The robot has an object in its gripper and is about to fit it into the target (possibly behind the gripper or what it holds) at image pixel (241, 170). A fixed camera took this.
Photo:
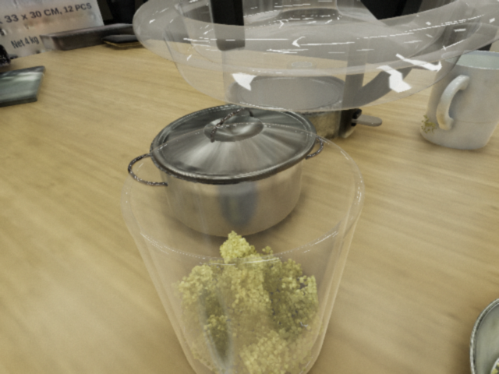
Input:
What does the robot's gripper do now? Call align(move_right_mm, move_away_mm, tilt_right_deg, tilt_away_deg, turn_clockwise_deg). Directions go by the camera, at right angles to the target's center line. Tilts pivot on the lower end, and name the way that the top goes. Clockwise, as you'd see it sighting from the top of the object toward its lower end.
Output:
align(-21.0, -3.8, 2, 6, 0)
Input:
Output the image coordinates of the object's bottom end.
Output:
[306, 52]
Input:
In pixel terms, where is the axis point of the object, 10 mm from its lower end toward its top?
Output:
[308, 14]
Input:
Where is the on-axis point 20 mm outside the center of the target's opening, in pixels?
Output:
[238, 120]
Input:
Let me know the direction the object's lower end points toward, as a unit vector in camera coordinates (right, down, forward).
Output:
[0.08, 0.74, 0.67]
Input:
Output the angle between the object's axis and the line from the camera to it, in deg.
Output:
71.9
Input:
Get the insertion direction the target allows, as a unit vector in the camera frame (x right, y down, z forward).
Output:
[0.04, 0.80, 0.60]
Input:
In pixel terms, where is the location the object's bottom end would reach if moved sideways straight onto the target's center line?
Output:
[234, 57]
